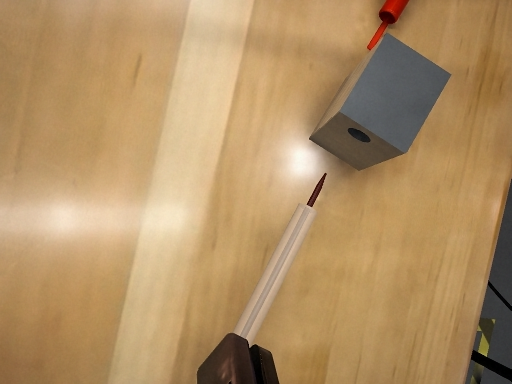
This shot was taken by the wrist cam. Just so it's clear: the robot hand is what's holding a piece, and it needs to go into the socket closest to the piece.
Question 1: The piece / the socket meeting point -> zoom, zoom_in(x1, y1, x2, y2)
zoom_in(280, 110, 410, 240)
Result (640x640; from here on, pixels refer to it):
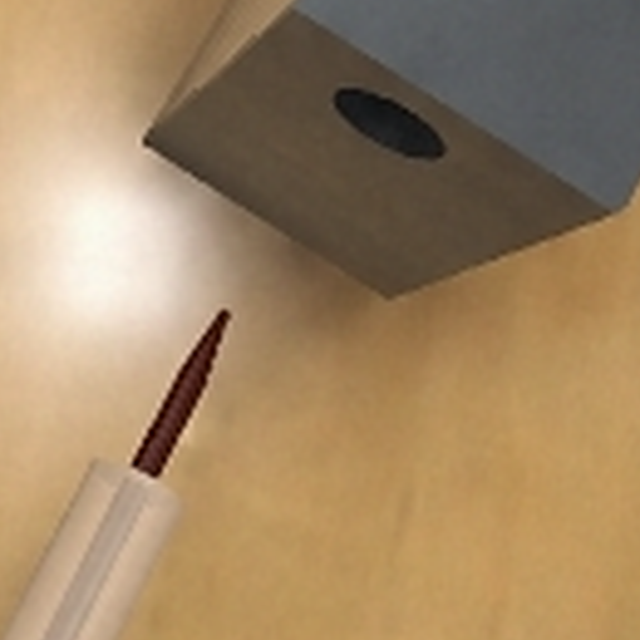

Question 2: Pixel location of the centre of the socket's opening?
(388, 124)

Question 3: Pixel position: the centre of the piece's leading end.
(225, 311)

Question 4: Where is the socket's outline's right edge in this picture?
(444, 155)

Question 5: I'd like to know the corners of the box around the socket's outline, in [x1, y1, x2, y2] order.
[332, 88, 445, 159]

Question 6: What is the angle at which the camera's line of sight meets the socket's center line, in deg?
70

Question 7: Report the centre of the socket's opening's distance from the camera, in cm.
16.8 cm

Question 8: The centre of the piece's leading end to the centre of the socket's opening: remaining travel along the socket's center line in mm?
18 mm

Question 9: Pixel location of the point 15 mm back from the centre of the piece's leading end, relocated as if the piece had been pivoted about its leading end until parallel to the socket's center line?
(129, 472)

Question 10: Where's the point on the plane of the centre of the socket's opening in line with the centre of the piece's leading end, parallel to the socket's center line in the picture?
(337, 124)

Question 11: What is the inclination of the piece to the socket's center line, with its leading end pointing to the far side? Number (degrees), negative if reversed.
7

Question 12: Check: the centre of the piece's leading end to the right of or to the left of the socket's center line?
Left

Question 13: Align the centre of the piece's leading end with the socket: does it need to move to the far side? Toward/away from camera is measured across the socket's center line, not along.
No

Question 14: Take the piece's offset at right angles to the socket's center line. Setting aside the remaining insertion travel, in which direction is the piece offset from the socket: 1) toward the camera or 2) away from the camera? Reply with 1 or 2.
2
